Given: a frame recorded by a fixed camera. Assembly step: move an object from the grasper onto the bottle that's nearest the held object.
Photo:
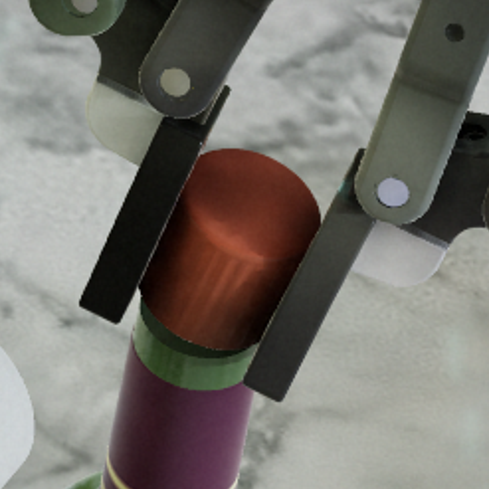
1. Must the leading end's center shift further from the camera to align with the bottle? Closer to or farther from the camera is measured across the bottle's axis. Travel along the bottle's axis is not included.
yes

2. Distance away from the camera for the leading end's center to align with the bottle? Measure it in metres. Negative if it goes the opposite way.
0.0017

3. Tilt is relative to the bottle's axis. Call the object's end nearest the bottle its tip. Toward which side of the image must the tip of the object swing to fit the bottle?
Right

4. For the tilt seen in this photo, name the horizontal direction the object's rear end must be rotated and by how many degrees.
Left, 10°

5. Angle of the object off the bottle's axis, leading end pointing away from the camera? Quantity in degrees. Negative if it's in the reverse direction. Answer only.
0

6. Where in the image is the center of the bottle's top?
[203, 310]

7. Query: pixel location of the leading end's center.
[207, 292]

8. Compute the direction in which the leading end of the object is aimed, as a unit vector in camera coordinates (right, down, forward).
[-0.30, 0.66, 0.69]

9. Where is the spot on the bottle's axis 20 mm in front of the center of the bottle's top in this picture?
[220, 223]

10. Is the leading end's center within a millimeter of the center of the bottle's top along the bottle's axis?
no

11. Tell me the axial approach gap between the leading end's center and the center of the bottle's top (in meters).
0.0061 m

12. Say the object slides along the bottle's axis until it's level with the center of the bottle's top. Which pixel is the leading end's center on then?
[202, 318]

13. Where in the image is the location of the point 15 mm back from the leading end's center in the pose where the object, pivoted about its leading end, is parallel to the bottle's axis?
[221, 226]
